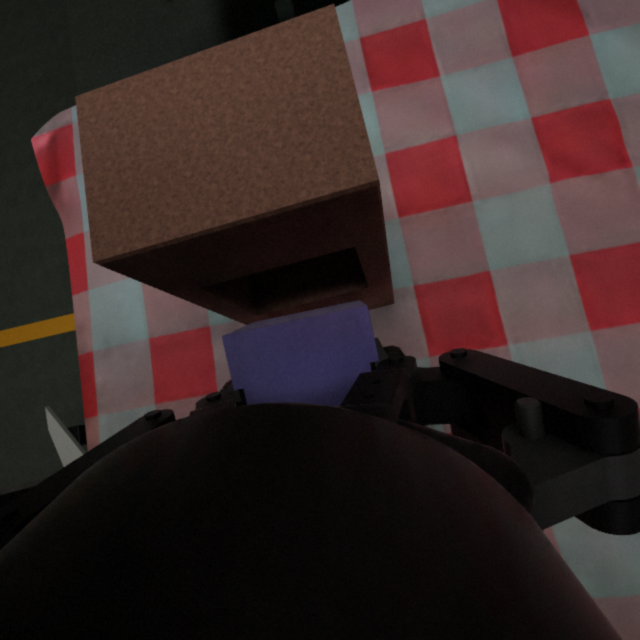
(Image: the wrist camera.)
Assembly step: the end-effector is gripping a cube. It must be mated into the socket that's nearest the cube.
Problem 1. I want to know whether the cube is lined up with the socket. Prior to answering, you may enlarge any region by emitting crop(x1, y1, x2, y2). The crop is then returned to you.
crop(120, 150, 420, 450)
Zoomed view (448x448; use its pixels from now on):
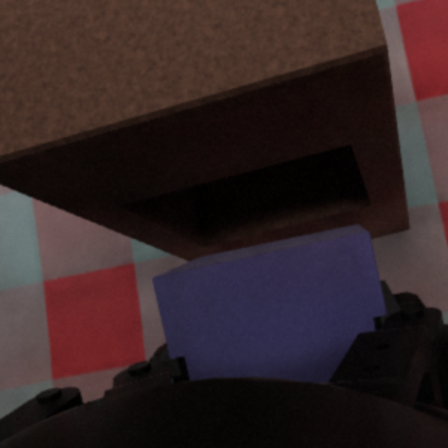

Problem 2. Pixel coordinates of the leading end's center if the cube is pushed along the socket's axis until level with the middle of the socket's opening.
x=262, y=209

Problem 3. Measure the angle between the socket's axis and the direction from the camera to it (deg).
74 degrees

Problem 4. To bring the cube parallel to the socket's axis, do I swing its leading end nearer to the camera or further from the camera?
Further

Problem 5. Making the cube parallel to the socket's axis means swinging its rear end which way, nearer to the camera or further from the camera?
Nearer

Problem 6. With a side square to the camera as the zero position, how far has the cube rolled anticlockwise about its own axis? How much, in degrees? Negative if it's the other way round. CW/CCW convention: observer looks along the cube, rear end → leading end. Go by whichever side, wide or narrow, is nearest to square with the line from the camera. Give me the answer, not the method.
6

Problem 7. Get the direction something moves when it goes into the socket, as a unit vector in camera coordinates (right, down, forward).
[-0.20, -0.96, 0.20]

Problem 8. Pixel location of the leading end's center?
x=269, y=245

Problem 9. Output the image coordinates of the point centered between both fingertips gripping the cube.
x=292, y=339

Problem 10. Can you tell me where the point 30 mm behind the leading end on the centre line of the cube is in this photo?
x=293, y=354

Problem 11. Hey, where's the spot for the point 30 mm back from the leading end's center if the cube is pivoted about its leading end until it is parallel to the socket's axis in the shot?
x=292, y=357

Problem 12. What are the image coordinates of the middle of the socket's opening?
x=263, y=205

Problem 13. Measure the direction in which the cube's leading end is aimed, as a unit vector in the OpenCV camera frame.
[-0.21, -0.98, -0.06]

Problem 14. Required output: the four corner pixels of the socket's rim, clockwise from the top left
x=119, y=205, x=350, y=144, x=372, y=205, x=203, y=247

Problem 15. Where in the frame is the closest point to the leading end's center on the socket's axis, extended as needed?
x=270, y=241

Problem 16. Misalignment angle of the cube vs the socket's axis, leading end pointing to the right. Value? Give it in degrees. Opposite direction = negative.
-1

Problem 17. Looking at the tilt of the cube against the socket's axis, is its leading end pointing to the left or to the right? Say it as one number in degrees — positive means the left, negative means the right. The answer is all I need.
1

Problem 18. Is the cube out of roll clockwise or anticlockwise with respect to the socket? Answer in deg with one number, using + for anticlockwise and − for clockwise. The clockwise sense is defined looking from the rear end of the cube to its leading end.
-5

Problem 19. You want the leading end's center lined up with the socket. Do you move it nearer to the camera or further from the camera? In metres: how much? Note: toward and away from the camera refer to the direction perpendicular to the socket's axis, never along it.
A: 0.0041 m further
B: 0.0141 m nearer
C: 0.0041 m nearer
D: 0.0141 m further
C

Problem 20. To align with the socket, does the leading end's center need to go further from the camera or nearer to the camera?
Nearer
